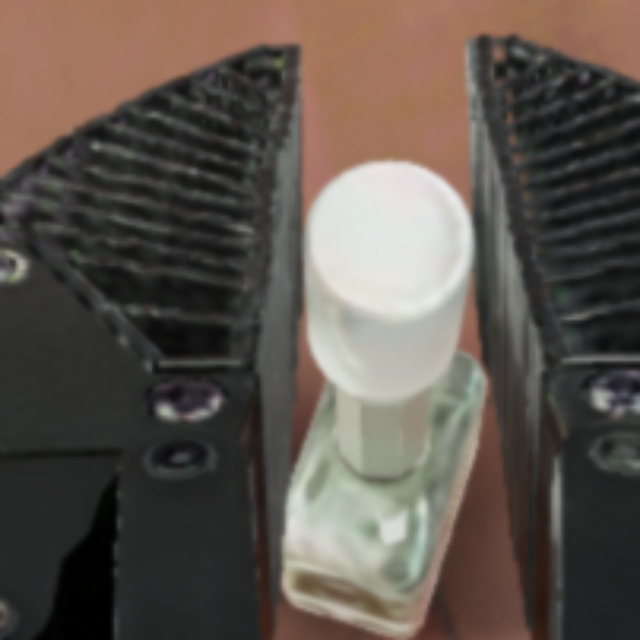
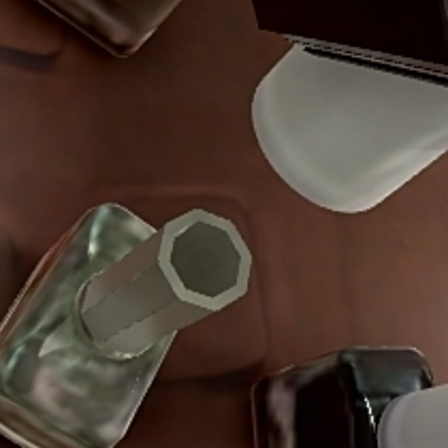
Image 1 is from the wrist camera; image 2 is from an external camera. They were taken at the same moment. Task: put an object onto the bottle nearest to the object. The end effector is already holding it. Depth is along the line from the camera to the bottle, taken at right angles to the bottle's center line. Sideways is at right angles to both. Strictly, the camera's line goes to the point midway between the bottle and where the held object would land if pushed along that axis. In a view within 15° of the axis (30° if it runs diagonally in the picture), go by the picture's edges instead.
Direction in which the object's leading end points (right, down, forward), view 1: [0.04, 0.30, 0.95]
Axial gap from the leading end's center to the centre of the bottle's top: 23 mm
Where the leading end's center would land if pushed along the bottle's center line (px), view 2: (213, 215)
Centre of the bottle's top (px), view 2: (205, 259)
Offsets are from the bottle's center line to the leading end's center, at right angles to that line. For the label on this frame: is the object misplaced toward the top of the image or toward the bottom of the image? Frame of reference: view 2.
Top
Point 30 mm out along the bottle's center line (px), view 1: (383, 253)
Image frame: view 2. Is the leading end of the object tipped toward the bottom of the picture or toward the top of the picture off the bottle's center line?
Down
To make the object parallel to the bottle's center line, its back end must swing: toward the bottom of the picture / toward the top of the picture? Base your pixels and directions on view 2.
Down
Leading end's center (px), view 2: (325, 136)
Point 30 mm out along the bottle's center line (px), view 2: (362, 161)
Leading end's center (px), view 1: (383, 327)
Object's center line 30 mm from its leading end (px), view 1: (388, 237)
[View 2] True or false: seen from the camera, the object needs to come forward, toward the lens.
True
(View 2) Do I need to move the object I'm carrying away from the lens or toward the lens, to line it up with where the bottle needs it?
I need to move it toward the lens.
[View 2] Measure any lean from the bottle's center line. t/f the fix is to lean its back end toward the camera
true
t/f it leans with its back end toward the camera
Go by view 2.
false
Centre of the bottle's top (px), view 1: (382, 360)
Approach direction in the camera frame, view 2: [-0.49, 0.33, 0.81]
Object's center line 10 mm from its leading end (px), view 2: (388, 79)
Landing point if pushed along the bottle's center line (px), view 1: (382, 404)
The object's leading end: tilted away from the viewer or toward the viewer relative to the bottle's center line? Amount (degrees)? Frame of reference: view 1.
Away, 7°
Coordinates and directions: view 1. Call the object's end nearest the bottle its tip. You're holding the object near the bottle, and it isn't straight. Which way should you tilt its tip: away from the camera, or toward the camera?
toward
